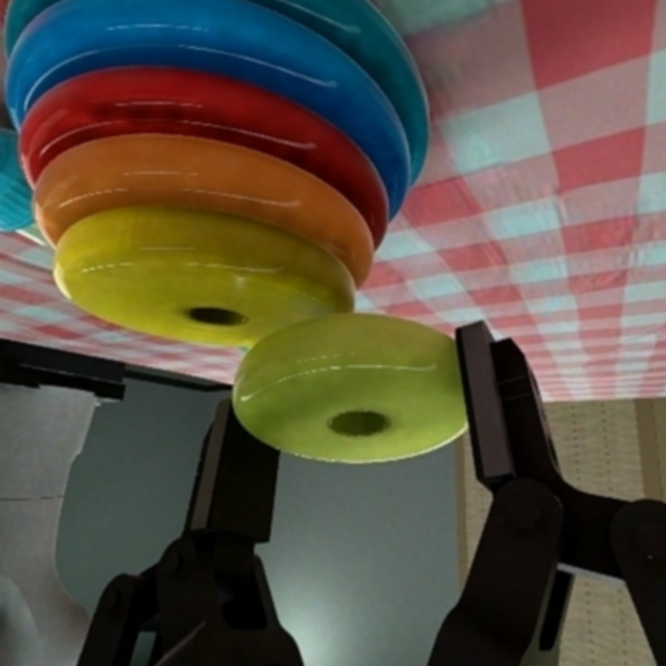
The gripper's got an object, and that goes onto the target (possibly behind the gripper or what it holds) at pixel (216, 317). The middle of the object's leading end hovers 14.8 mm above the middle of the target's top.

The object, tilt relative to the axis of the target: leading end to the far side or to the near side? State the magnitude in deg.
20° to the far side

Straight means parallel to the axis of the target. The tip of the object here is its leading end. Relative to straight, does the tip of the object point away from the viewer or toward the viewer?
away

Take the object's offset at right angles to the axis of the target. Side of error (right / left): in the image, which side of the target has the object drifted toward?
Right

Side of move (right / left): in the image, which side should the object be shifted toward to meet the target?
Left
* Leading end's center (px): (359, 377)
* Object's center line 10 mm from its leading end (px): (359, 409)
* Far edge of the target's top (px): (230, 347)
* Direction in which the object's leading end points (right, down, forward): [-0.03, -0.80, 0.60]
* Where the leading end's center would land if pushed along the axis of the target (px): (360, 327)
